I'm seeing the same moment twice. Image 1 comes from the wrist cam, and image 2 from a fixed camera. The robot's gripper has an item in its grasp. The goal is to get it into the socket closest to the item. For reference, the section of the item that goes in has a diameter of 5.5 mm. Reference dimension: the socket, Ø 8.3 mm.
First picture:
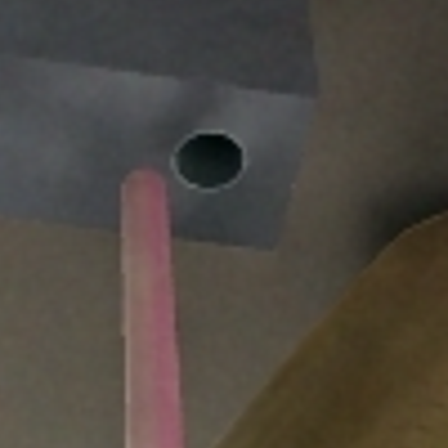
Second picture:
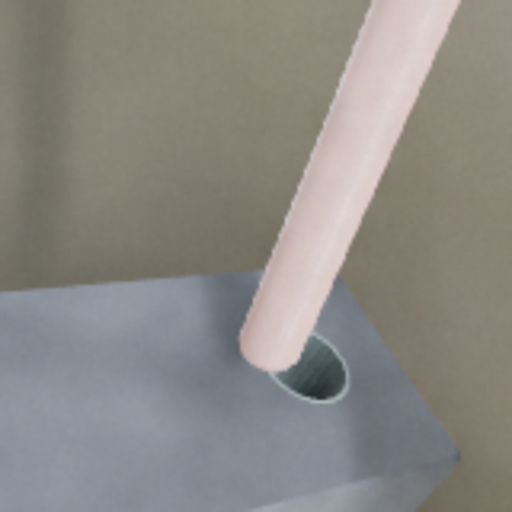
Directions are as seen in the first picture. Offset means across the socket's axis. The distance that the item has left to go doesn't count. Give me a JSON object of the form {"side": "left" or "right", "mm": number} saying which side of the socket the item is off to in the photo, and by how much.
{"side": "left", "mm": 8.1}

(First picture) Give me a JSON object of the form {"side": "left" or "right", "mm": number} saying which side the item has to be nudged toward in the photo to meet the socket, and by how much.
{"side": "right", "mm": 8.1}

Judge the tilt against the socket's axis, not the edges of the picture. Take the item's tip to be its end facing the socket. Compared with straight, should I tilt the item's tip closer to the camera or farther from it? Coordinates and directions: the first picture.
Closer to the camera.

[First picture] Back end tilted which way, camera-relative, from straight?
Toward the camera.

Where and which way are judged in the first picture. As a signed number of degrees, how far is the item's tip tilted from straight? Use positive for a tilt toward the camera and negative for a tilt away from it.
-10.6°
